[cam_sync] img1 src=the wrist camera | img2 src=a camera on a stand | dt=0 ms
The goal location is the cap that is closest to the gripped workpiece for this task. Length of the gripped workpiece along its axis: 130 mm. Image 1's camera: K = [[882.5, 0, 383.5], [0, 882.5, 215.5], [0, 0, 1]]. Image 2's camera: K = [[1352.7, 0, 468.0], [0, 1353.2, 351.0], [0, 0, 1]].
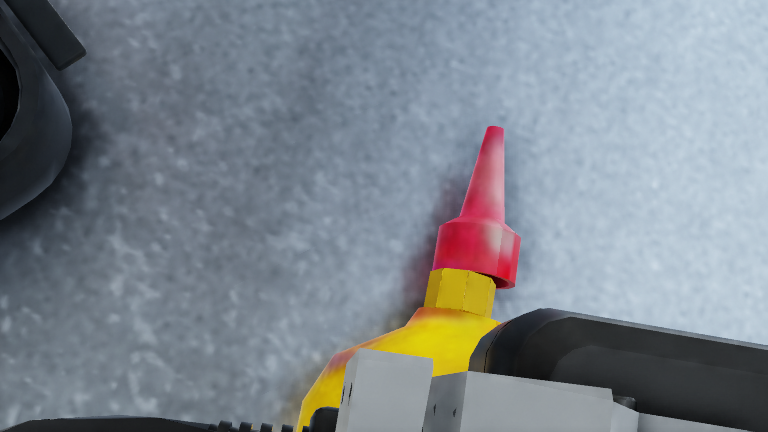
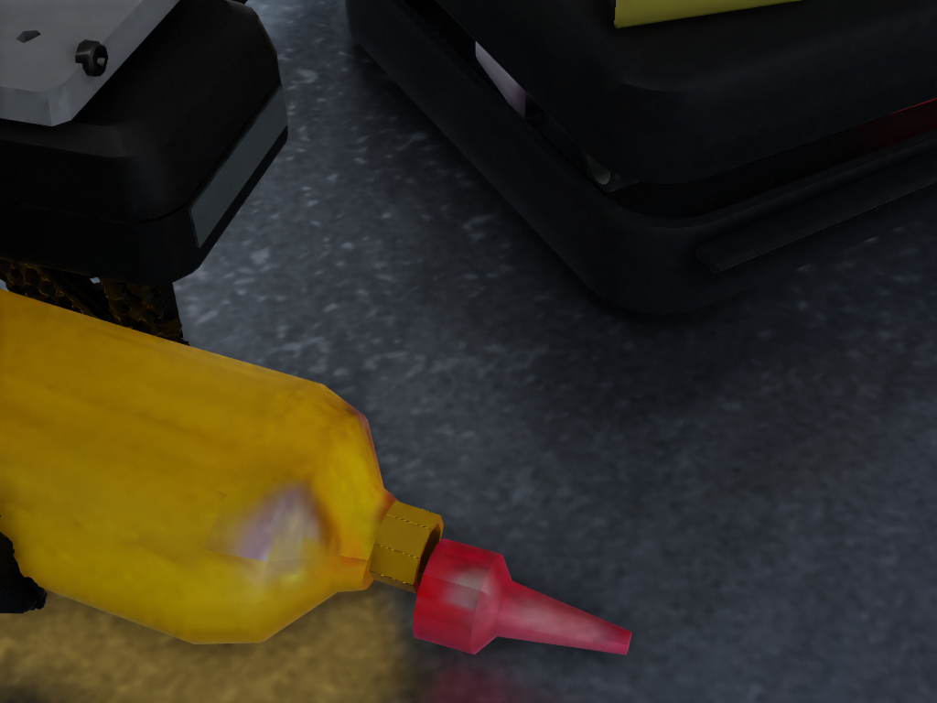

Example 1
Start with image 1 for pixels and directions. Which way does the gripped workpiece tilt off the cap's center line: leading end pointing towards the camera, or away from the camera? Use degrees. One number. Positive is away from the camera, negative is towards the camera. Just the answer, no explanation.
4

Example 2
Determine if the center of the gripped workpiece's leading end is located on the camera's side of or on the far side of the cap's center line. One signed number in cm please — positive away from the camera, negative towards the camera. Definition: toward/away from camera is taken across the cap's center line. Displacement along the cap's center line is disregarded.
-0.6
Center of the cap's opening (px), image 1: [473, 278]
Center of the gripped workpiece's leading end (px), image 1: [463, 278]
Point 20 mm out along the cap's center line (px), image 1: [459, 362]
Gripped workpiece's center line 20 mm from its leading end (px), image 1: [448, 364]
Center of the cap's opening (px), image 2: [431, 588]
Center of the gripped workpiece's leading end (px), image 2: [428, 554]
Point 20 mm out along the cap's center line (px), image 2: [334, 560]
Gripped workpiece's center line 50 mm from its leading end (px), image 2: [191, 475]
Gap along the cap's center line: 0.2 cm
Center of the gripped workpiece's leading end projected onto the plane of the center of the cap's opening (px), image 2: [436, 557]
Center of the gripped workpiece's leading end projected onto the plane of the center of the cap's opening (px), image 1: [464, 271]

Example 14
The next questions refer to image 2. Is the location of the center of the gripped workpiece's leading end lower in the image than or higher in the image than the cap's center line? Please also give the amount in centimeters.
Higher, 0.6 cm

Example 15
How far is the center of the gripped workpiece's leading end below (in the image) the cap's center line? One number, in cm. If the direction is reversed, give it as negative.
-0.6

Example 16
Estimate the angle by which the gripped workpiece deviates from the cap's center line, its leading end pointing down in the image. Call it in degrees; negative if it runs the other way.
3

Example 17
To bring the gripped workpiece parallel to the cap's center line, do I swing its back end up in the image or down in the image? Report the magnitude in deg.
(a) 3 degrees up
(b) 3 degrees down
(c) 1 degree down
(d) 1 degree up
b
